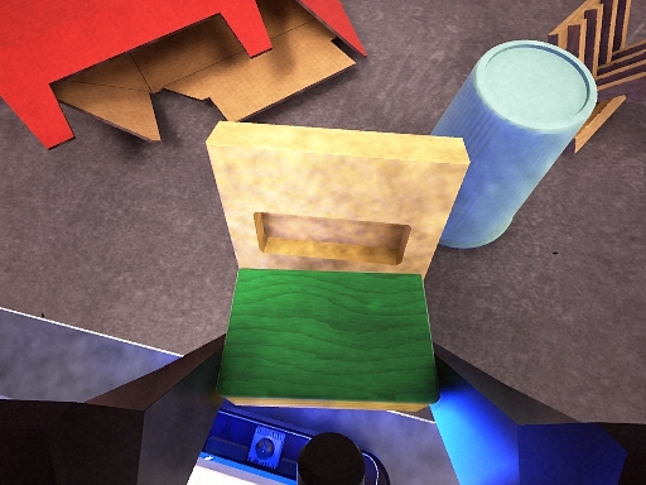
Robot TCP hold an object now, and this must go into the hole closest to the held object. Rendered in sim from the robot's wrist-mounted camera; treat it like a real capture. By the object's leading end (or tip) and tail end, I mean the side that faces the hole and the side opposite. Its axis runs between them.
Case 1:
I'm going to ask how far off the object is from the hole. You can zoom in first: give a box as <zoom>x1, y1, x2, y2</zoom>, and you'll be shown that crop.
<zoom>190, 140, 500, 450</zoom>
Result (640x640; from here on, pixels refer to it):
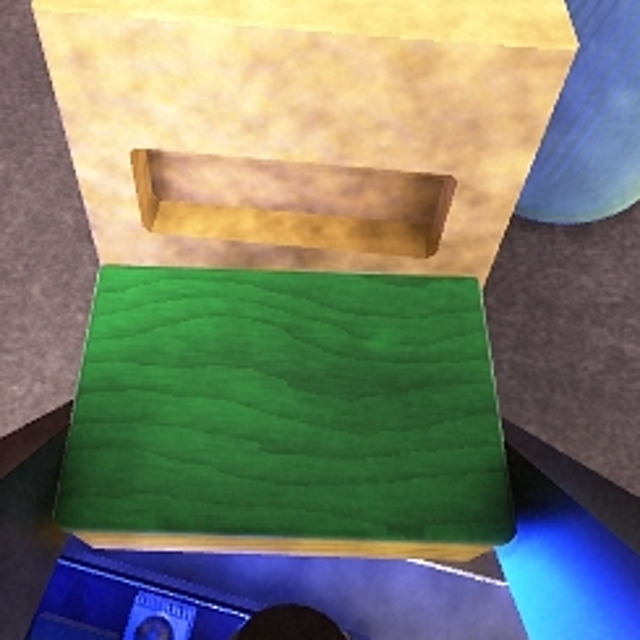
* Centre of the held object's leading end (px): (287, 297)
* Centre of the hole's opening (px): (289, 206)
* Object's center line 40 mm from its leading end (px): (283, 507)
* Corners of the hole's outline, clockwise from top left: (128, 147), (459, 175), (434, 259), (143, 231)
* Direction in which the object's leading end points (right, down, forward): [0.03, -0.84, 0.54]
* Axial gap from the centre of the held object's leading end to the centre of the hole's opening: 30 mm
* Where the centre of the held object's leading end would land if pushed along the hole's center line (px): (299, 194)
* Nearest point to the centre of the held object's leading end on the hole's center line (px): (276, 308)

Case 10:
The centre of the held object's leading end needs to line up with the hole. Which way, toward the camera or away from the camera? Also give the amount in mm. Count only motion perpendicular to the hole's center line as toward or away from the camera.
Away, 4 mm

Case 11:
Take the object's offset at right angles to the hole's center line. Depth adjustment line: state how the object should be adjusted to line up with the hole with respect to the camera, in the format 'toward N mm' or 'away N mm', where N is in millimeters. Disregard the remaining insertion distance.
away 4 mm

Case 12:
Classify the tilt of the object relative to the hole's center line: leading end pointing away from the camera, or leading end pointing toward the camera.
Toward

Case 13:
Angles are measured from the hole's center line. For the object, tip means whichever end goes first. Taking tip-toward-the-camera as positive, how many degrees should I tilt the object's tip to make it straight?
-10 degrees

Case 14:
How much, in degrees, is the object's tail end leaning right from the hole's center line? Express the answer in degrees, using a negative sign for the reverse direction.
5

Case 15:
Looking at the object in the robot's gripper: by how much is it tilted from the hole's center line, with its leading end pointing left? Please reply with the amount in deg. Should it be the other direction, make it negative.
5
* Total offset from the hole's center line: 5 mm
